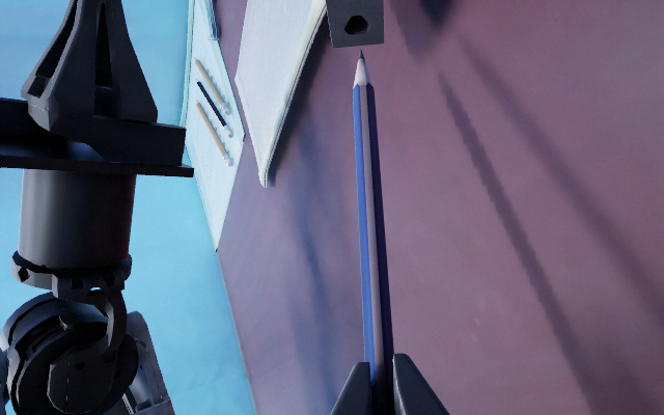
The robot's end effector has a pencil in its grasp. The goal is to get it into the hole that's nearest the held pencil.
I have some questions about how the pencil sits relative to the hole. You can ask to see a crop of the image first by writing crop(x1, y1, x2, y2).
crop(280, 0, 440, 160)
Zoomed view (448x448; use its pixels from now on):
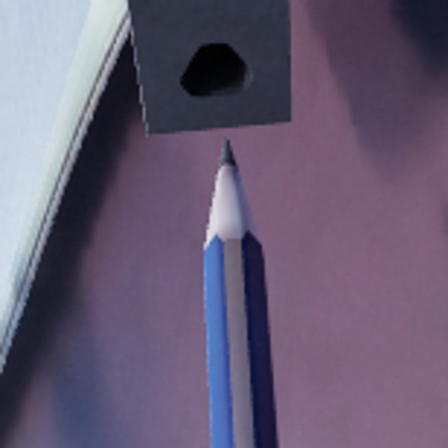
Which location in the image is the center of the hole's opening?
[216, 73]
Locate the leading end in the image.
[226, 138]
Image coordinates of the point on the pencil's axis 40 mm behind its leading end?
[241, 391]
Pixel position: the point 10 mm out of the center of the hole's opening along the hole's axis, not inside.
[218, 134]
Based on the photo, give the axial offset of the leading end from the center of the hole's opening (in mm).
7.0 mm
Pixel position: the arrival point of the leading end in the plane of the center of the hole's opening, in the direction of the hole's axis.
[224, 96]
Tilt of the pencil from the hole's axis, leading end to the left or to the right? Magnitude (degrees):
Left, 1 degree
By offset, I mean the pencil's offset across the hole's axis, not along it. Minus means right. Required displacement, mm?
0.9 mm
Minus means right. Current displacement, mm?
-0.9 mm
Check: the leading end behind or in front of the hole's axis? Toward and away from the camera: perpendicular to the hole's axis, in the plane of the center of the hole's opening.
Behind
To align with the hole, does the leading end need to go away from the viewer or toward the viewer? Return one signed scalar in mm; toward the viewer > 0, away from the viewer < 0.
3.9
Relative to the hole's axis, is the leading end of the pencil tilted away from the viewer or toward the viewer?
Away
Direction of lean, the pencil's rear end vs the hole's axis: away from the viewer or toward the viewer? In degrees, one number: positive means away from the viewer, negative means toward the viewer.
-5
